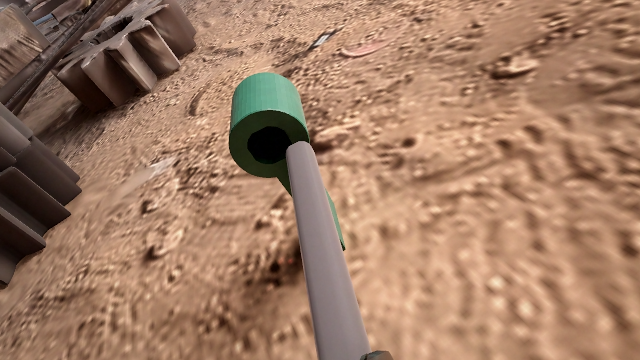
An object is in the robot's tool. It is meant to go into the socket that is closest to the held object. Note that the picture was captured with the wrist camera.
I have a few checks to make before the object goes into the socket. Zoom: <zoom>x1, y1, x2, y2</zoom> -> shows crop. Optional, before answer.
<zoom>210, 70, 370, 230</zoom>
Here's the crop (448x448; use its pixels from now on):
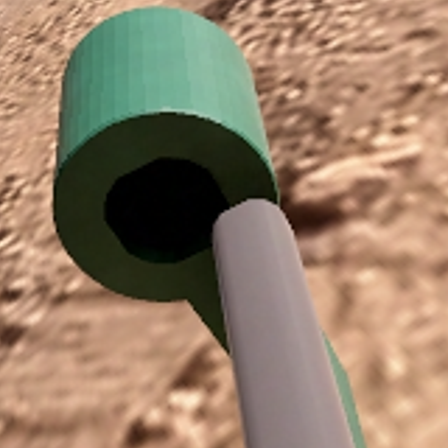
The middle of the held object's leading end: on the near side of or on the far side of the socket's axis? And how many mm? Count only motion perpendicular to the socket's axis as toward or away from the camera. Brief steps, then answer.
Leading end at [252, 235], socket at [167, 212]
Gap along the axis ≈ 9.2 mm
Pushed straight in, it lands at [245, 196]
Its miss has a component of 6.3 px to the near side
Scale that way ≈ 6.62 px/mm
Offset = 6.3 / 6.62 = 1.0 mm
Final answer: 1.0 mm to the near side
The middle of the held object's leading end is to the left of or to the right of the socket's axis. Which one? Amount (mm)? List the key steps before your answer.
Leading end at [252, 235], socket at [167, 212]
Gap along the axis ≈ 9.2 mm
Pushed straight in, it lands at [245, 196]
Its miss has a component of 79.3 px right
Scale that way ≈ 7.75 px/mm
Offset = 79.3 / 7.75 = 10.2 mm
Final answer: 10.2 mm right
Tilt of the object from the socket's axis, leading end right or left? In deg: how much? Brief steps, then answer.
Leading end at [252, 235]
30 mm back along its center line: [283, 376]
If it were straight, that would be at [281, 395]
The difference has a component of 3.7 px right
At about 9.87 px/mm, that's 3.7 / 9.87 = 0.4 mm
Its tail end leans asin(0.4 / 30) = 1° that way, so its leading end points left
Final answer: 1° left
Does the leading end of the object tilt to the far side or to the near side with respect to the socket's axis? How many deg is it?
5° to the far side
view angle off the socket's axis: 32°
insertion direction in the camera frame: [-0.14, -0.59, 0.79]
